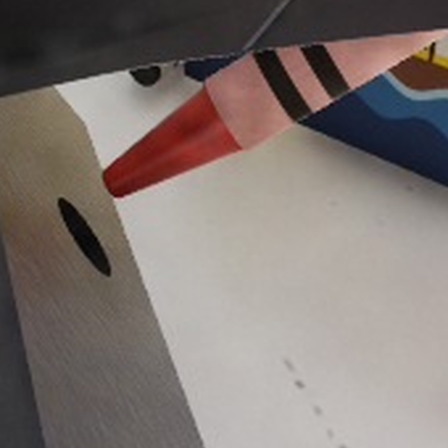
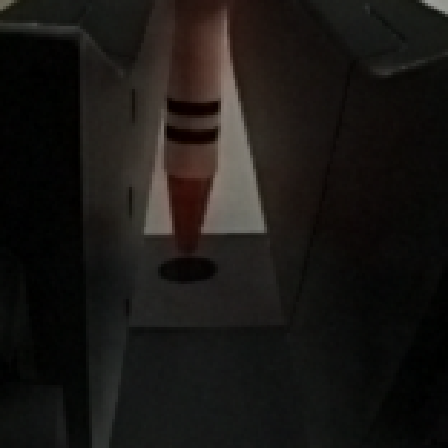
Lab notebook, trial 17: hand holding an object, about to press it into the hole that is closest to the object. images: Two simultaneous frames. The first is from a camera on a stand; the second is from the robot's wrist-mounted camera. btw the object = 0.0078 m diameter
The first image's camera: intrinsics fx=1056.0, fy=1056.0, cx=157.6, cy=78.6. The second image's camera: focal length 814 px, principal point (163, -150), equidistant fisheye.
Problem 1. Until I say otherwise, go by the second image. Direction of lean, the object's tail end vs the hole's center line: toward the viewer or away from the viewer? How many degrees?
toward, 1 degree
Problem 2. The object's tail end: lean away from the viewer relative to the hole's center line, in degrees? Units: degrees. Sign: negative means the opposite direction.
-1
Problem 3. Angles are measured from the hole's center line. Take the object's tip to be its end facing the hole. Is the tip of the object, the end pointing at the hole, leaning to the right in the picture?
No
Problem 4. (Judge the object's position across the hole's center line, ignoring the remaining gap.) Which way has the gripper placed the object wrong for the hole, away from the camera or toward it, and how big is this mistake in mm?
Toward the camera, 3.8 mm.
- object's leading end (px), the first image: (108, 186)
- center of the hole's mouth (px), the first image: (84, 236)
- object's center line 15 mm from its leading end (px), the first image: (242, 106)
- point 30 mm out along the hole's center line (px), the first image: (340, 66)
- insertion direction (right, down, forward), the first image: [-0.83, 0.56, 0.08]
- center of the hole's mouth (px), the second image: (187, 269)
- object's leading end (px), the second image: (186, 250)
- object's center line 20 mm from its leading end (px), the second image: (192, 125)
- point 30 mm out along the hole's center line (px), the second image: (177, 85)
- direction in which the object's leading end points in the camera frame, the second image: [-0.04, 1.00, -0.03]
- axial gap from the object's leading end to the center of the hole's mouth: 5.2 mm
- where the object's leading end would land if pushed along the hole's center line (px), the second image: (188, 280)
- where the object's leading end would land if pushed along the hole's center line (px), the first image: (64, 215)
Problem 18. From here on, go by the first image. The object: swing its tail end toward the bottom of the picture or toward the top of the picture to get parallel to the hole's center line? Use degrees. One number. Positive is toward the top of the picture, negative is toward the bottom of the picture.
3
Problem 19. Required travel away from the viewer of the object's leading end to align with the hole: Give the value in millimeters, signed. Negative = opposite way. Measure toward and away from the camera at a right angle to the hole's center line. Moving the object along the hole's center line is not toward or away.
2.6
